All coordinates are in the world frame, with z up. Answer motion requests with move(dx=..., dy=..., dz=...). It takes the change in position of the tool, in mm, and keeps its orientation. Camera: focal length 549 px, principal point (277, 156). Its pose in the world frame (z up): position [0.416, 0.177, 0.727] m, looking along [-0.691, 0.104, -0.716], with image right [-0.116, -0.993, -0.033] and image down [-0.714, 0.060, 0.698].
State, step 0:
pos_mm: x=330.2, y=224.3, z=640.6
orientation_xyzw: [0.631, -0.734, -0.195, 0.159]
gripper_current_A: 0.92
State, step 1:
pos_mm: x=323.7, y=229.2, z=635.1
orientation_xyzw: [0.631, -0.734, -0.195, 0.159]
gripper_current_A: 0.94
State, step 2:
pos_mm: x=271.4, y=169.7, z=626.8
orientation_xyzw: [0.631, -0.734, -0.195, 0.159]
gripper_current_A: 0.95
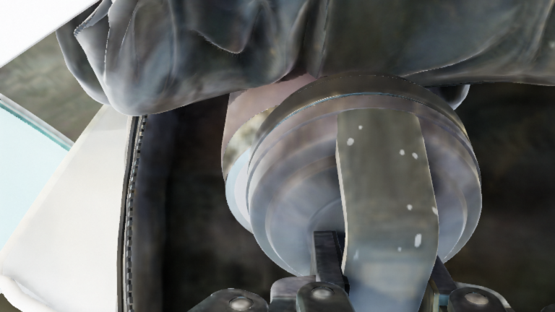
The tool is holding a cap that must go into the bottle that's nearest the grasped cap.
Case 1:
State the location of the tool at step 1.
x=323.7, y=229.2, z=635.1
